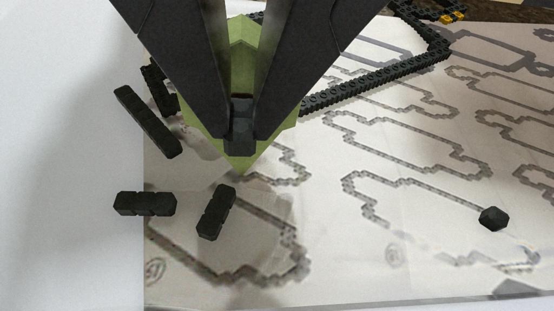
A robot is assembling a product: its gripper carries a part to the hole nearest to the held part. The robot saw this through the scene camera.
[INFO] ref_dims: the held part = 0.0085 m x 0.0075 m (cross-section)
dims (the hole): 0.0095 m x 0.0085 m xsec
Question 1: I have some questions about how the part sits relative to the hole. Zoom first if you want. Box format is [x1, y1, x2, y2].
[140, 30, 300, 190]
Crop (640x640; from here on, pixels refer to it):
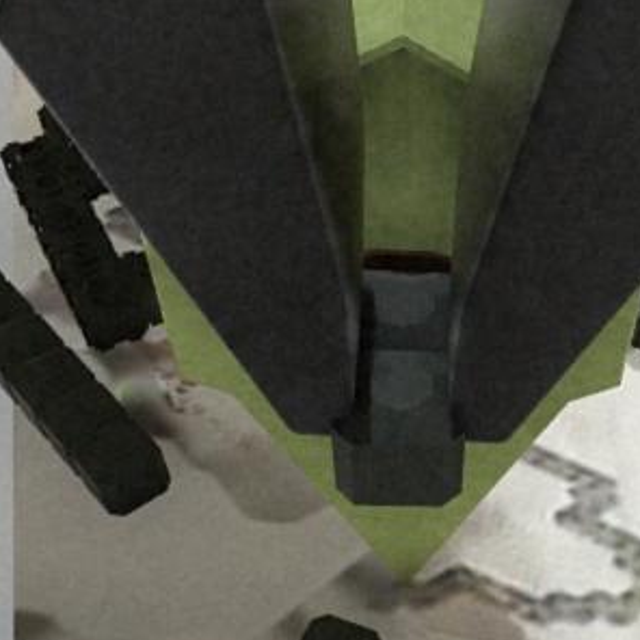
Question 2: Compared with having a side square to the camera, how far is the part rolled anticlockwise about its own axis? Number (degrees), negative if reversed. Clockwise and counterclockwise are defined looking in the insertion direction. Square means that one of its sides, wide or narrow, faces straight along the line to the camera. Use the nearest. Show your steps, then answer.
Across its leading end, its midline runs from (346, 298) to (463, 303)
Square to the camera, that would run from (346, 297) to (463, 305)
So it's rolled about 2° anticlockwise
So: 2
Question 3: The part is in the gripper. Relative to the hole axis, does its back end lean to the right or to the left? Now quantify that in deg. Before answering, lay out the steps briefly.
Leading end at (405, 301)
10 mm back along its center line: (401, 405)
If it were straight, that would be at (403, 409)
The difference has a component of 2.5 px to the left
At about 14.93 px/mm, that's 2.5 / 14.93 = 0.2 mm
Its back end leans asin(0.2 / 10) = 1° that way, so its leading end points to the right
So: 1 degree left
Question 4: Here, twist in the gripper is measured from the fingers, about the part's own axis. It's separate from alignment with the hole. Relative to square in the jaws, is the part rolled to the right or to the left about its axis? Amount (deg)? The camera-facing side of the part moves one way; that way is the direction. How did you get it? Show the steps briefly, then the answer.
Across its leading end, its midline runs from (346, 298) to (463, 303)
Square in the fingers, that would run from (346, 297) to (463, 304)
So it's rolled about 2° to the left
So: 2 degrees left
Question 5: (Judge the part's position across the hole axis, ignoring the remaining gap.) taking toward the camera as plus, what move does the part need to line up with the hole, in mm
-7.4 mm
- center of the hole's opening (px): (404, 293)
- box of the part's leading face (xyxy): [344, 263, 464, 337]
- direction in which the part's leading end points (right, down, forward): [-0.05, -0.81, 0.59]
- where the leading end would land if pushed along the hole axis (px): (406, 224)
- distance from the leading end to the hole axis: 7.4 mm
